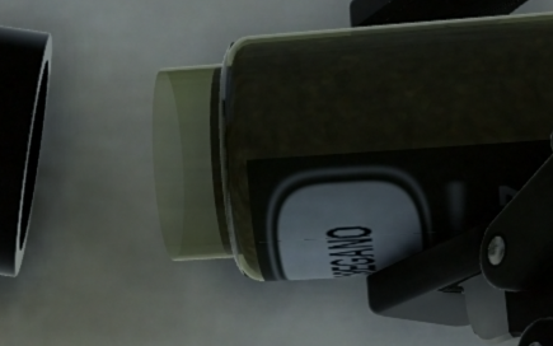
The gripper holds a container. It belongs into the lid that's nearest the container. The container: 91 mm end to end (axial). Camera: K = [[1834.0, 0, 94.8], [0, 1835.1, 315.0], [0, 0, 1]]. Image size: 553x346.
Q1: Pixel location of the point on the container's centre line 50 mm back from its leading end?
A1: (451, 146)
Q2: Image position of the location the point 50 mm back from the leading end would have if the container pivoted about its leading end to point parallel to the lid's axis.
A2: (443, 204)
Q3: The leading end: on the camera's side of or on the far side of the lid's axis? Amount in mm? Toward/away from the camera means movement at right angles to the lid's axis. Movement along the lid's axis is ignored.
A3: Hard to tell from this view: somewhere between 6.0 mm to the camera's side and 12.0 mm to the far side. I'd look again from closer, or from another side.
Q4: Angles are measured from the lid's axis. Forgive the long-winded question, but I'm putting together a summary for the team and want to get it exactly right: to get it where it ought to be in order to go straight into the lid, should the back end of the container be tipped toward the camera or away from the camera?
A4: Away
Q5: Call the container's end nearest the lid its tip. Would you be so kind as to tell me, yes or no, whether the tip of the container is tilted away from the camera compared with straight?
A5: Yes
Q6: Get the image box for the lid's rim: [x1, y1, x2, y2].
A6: [19, 60, 48, 251]
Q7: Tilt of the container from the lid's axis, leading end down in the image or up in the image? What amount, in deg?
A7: down, 11.9 degrees
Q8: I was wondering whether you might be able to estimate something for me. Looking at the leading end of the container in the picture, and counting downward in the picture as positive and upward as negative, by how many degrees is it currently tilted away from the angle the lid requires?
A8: +11.9°
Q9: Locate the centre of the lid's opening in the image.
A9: (34, 155)
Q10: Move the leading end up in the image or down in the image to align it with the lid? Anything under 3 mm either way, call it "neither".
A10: neither
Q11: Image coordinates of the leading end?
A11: (168, 164)
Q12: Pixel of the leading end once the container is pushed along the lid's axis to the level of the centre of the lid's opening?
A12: (34, 145)
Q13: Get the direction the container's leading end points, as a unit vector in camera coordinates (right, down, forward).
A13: [-0.98, 0.05, 0.20]
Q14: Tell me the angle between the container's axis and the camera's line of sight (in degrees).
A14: 81.2 degrees
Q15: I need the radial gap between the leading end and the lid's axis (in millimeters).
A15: 3.2 mm
